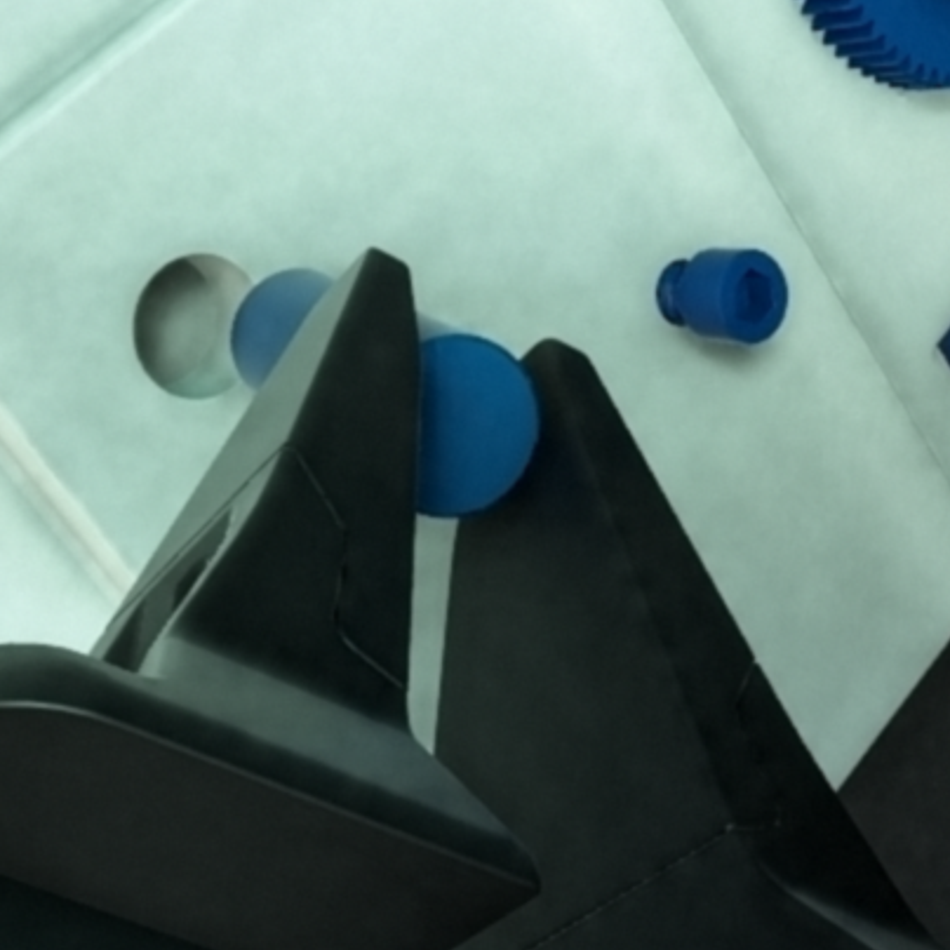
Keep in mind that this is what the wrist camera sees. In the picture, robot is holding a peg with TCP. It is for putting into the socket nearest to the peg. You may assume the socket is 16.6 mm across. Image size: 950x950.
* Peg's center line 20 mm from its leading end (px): (351, 368)
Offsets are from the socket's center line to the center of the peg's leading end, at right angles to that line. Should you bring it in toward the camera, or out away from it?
In toward the camera
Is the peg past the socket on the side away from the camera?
Yes
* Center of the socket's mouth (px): (201, 326)
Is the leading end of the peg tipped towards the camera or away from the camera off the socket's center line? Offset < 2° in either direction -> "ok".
Away
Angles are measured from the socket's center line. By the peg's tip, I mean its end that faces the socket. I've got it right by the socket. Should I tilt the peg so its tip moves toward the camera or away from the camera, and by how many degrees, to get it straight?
Tip toward the camera, 11°
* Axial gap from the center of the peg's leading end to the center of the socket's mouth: 11.7 mm
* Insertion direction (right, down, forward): [-0.48, 0.02, 0.88]
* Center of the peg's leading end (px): (297, 337)
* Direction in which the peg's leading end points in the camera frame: [-0.28, -0.05, 0.96]
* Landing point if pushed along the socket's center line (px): (251, 330)
